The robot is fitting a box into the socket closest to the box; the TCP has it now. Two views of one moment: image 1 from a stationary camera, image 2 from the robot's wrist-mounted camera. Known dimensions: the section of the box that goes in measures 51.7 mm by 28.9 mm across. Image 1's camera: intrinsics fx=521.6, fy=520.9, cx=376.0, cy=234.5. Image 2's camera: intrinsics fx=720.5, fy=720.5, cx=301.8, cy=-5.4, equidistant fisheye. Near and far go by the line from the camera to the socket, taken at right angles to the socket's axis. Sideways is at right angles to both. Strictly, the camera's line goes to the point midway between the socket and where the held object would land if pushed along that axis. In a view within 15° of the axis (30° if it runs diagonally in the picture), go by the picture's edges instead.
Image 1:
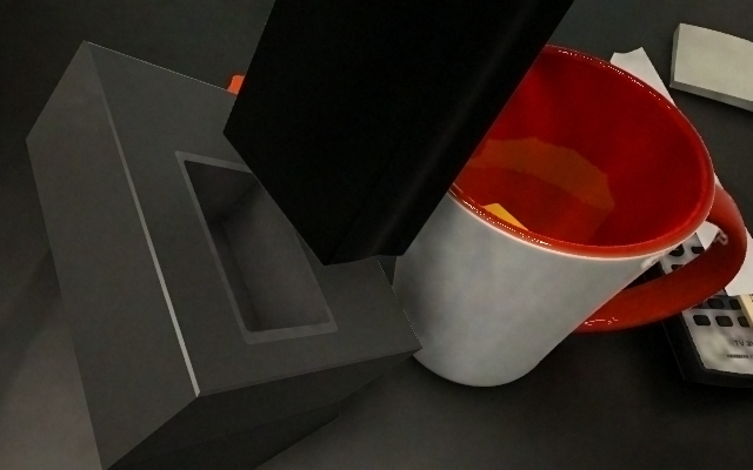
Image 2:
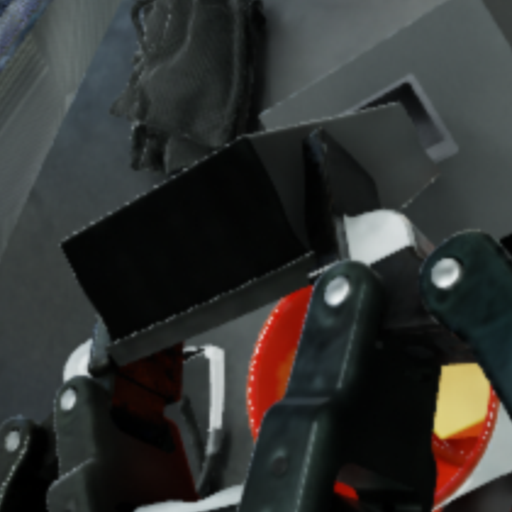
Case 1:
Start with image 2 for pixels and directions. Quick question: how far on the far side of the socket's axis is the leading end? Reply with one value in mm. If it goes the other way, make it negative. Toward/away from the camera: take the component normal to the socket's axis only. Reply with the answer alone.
0
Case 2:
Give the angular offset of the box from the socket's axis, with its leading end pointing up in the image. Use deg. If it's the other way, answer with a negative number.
-5
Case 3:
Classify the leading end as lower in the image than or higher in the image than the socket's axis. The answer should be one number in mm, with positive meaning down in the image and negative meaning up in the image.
3
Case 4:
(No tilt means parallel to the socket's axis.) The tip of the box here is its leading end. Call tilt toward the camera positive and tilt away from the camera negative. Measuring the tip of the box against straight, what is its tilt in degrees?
-15°
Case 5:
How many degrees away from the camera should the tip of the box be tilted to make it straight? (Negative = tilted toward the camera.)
-15°
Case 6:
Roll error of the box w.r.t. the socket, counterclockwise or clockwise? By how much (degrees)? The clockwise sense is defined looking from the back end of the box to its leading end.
Counterclockwise, 1°
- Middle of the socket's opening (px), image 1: [258, 242]
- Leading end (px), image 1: [310, 195]
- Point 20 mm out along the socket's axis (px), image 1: [303, 198]
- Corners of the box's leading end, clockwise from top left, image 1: [218, 134], [302, 143], [404, 258], [321, 269]
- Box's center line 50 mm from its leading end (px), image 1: [404, 16]
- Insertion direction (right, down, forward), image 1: [-0.69, 0.57, 0.46]
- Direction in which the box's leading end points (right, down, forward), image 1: [-0.47, 0.75, 0.47]
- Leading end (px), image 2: [358, 171]
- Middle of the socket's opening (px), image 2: [373, 145]
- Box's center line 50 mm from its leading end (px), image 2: [310, 196]
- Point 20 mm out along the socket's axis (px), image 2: [351, 165]
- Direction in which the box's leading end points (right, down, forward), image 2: [0.35, 0.09, 0.93]
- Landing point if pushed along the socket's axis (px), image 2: [380, 151]
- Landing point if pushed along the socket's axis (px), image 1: [265, 239]
